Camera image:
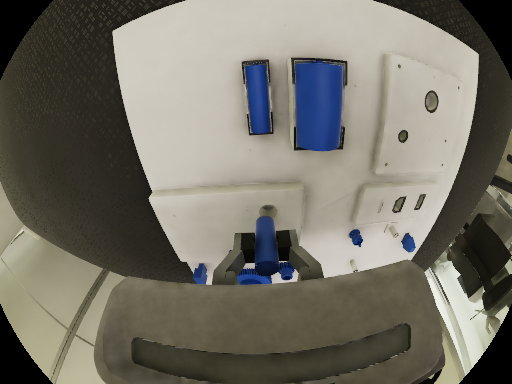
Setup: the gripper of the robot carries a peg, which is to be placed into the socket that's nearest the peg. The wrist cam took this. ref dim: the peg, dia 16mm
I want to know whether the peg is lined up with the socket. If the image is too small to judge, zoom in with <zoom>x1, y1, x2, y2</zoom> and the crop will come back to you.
<zoom>190, 180, 300, 290</zoom>
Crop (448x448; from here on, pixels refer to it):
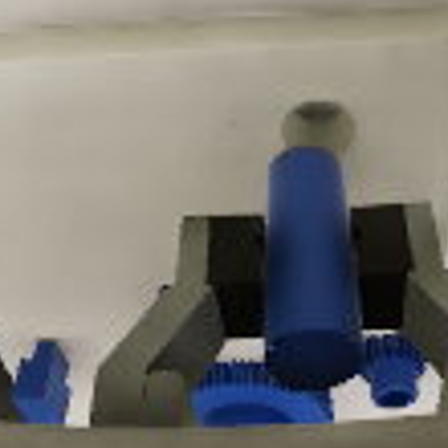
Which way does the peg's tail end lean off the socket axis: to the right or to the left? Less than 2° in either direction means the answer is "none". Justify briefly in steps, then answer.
Leading end at x=305, y=175
30 mm back along its center line: x=310, y=279
If it were straight, that would be at x=307, y=291
The difference has a component of 3.6 px to the right
At about 5.7 px/mm, that's 3.6 / 5.7 = 0.6 mm
Its tail end leans asin(0.6 / 30) = 1° that way, so its leading end points to the left
Final answer: none
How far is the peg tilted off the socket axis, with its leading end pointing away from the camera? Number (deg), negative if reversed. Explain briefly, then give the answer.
If it were straight, the peg would be seen about 44° from end-on
It's seen about 38° from end-on
Its tail end leans 44 - 38 = 6° nearer to the camera, so its leading end points further from the camera
Final answer: 6
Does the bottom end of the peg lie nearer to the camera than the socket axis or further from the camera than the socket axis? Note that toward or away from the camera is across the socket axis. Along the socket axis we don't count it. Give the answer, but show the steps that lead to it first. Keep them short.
Leading end at x=305, y=175, socket at x=318, y=130
Gap along the axis ≈ 19.3 mm
Pushed straight in, it lands at x=304, y=116
Its miss has a component of 15.0 px nearer to the camera
Scale that way ≈ 3.41 px/mm
Offset = 15.0 / 3.41 = 4.4 mm
Final answer: Nearer
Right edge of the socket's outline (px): x=355, y=129
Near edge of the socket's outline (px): x=318, y=101
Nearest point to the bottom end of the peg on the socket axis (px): x=321, y=190
